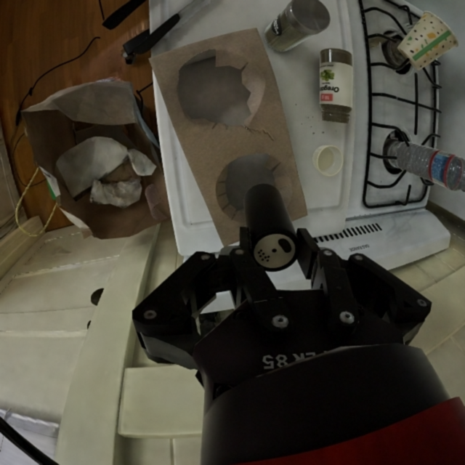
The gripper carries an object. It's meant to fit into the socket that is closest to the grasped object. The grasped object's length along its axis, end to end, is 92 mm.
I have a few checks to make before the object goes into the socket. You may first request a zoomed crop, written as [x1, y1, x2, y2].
[190, 130, 350, 290]
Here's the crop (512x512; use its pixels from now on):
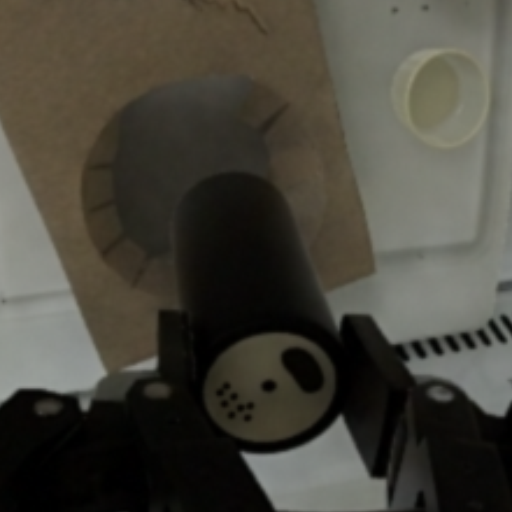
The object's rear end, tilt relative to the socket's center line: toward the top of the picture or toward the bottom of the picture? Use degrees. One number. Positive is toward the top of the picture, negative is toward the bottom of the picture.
-3
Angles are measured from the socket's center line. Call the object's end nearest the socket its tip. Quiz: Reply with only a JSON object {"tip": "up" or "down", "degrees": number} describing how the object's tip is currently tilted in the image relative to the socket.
{"tip": "up", "degrees": 3}
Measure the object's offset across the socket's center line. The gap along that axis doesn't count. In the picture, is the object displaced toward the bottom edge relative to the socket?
Yes
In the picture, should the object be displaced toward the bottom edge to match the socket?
No
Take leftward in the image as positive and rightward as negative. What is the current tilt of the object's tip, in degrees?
-10°
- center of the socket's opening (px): (208, 192)
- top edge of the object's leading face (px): (235, 169)
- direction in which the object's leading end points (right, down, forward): [0.02, -0.51, 0.86]
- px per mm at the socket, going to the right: 3.0
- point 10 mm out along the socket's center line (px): (216, 202)
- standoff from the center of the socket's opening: 5.9 mm
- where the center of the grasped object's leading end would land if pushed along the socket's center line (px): (227, 222)
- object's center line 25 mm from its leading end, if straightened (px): (255, 257)
